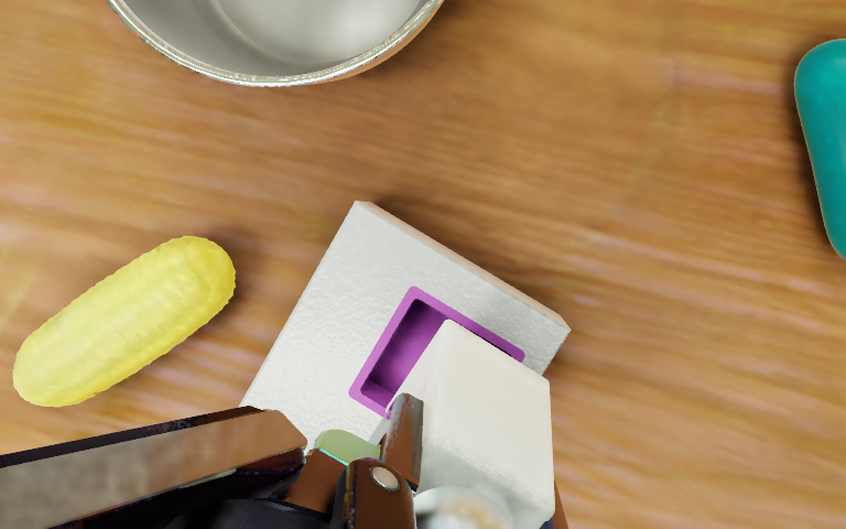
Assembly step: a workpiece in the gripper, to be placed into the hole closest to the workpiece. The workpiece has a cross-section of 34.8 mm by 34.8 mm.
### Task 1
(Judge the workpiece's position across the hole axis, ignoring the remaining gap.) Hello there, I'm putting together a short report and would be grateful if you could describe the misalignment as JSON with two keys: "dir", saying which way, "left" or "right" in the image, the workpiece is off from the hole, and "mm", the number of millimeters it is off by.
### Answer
{"dir": "right", "mm": 10.3}
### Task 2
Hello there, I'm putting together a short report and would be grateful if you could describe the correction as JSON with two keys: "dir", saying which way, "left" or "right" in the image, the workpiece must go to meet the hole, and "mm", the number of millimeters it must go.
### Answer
{"dir": "left", "mm": 10.3}
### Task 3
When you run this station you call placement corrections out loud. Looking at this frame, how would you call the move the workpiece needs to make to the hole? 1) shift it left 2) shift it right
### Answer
1
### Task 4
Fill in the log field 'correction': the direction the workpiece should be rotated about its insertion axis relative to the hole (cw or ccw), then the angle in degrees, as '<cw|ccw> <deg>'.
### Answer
ccw 2
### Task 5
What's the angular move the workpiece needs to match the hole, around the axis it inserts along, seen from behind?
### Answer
2 degrees counterclockwise
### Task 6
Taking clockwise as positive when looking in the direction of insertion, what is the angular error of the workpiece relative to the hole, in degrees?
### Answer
2°
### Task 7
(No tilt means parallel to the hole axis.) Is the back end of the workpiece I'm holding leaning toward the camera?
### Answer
No.
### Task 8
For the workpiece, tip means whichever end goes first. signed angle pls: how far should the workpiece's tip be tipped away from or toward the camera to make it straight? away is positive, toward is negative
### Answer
+9°
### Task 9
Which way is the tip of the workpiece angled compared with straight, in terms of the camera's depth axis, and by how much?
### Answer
Toward the camera, 9°
